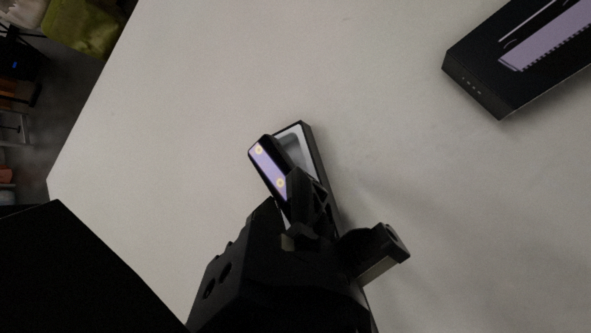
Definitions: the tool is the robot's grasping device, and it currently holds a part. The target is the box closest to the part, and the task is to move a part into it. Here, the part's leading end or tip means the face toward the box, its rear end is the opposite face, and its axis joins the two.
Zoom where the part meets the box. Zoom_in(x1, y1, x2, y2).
zoom_in(180, 93, 420, 333)
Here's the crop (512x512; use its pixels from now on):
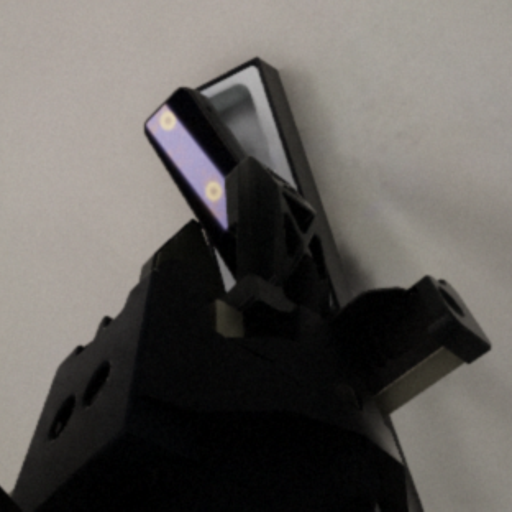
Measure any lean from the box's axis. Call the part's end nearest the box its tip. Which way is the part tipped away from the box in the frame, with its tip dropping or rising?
rising
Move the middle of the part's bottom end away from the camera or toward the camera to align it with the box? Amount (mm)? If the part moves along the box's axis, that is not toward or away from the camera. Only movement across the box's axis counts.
0.4 mm away
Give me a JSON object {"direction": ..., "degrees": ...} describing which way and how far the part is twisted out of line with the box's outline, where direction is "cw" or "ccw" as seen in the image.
{"direction": "ccw", "degrees": 18}
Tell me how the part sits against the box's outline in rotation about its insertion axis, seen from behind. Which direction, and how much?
Counterclockwise, 18 degrees
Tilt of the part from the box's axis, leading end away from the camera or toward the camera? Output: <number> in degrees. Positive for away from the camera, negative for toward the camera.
1
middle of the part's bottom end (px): [240, 193]
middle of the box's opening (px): [245, 195]
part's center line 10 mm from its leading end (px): [227, 194]
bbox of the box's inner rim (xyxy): [189, 82, 311, 318]
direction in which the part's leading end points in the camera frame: [0.45, 0.03, 0.89]
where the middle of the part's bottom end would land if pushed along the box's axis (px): [246, 193]
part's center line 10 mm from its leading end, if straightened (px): [227, 193]
